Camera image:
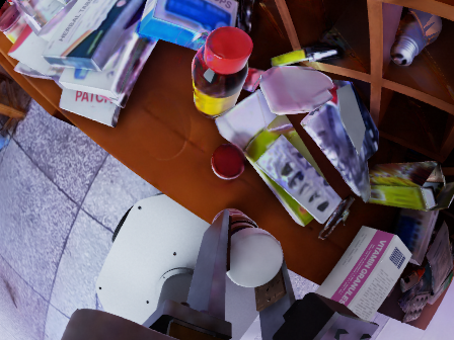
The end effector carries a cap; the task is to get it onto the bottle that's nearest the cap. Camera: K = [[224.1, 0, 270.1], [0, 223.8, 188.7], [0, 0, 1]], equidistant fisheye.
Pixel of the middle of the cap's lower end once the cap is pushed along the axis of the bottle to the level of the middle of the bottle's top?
x=244, y=246

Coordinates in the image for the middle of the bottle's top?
x=243, y=246

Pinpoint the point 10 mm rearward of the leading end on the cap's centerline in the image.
x=255, y=261

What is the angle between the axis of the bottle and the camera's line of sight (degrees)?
21 deg

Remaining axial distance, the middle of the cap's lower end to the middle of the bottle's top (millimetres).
18.7 mm

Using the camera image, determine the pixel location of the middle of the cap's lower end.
x=250, y=254

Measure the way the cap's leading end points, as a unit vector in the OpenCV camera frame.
[-0.38, -0.15, 0.91]

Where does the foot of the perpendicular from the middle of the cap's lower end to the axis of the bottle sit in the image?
x=249, y=254

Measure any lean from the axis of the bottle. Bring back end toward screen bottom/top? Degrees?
Toward screen top, 6°

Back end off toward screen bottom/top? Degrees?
Toward screen bottom, 6°

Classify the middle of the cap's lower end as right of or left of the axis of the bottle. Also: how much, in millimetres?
Right, 0.4 mm

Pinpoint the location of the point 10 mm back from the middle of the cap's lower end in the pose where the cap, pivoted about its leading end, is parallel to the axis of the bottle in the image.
x=254, y=260

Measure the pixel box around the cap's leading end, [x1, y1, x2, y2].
[221, 227, 277, 279]
